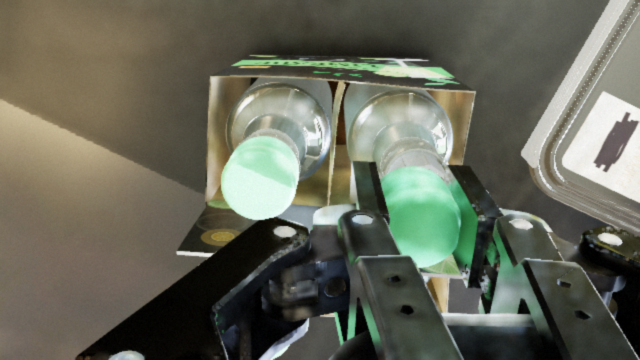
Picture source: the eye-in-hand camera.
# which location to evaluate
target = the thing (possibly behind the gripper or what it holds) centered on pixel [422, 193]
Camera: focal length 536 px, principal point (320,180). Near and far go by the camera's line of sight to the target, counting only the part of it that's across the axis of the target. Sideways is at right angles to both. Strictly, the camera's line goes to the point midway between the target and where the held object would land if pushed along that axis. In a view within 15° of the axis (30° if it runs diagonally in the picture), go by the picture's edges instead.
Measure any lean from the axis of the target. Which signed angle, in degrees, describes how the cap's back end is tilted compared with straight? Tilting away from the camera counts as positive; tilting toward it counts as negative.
+6°

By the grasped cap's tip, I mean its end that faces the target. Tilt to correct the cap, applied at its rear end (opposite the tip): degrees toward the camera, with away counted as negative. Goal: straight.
6°

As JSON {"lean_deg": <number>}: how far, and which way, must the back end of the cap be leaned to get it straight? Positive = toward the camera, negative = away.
{"lean_deg": 6}

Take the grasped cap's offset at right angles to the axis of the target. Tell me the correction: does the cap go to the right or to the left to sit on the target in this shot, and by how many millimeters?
To the right, 5 millimeters

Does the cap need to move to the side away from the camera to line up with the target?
Yes

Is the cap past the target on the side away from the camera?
No
